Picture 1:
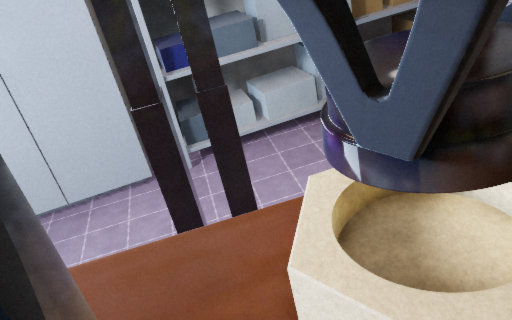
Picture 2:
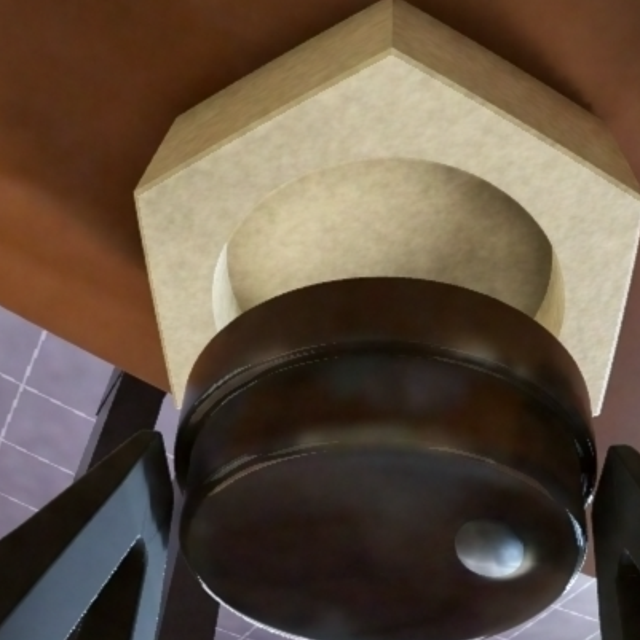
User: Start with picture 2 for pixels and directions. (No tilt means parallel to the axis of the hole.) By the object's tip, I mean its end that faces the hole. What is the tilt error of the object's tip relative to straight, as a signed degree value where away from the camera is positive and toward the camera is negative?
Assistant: -3°
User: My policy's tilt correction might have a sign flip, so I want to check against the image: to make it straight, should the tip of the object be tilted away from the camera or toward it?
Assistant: The tip should be tilted away from the camera.
